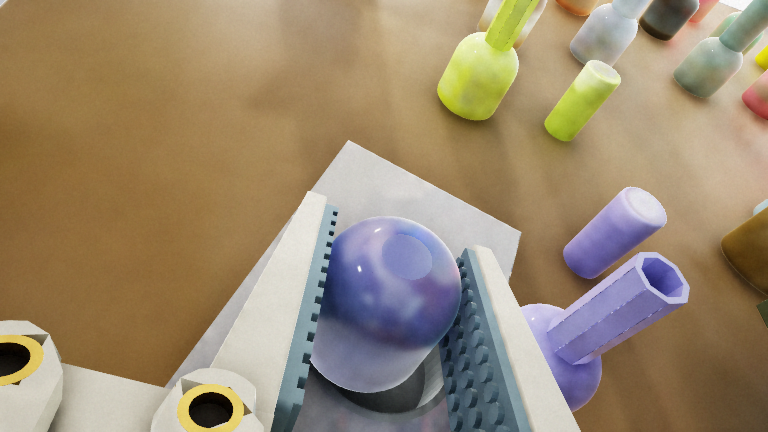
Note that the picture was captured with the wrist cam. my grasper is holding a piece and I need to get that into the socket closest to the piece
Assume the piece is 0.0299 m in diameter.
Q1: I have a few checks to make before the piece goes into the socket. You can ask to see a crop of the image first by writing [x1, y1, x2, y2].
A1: [90, 42, 480, 432]
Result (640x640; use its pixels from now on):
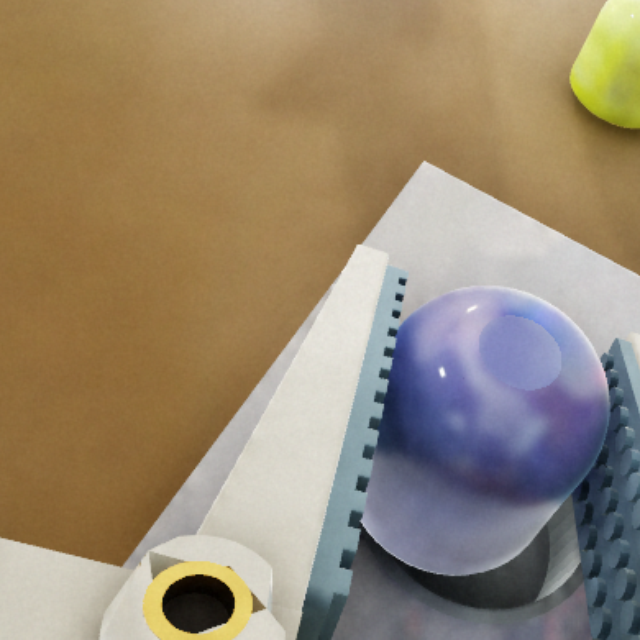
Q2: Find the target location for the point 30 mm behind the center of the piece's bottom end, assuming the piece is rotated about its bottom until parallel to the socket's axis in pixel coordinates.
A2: (517, 365)
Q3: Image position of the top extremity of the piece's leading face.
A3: (448, 387)
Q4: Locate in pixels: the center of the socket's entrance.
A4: (482, 484)
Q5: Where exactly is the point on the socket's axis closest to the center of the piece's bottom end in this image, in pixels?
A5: (487, 478)
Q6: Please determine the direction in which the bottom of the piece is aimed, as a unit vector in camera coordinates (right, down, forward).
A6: [-0.30, 0.61, 0.74]
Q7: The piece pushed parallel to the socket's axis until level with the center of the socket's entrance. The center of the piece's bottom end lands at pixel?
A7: (441, 481)
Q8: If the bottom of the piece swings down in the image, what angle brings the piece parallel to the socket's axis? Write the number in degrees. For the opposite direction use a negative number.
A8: -1
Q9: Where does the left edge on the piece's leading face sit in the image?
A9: (343, 461)
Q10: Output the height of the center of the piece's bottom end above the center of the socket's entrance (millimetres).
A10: 2.1 mm
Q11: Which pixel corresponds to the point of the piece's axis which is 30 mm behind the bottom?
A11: (513, 362)
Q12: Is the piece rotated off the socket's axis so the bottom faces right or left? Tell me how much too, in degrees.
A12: Right, 1°
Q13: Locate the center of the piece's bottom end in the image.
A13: (445, 475)
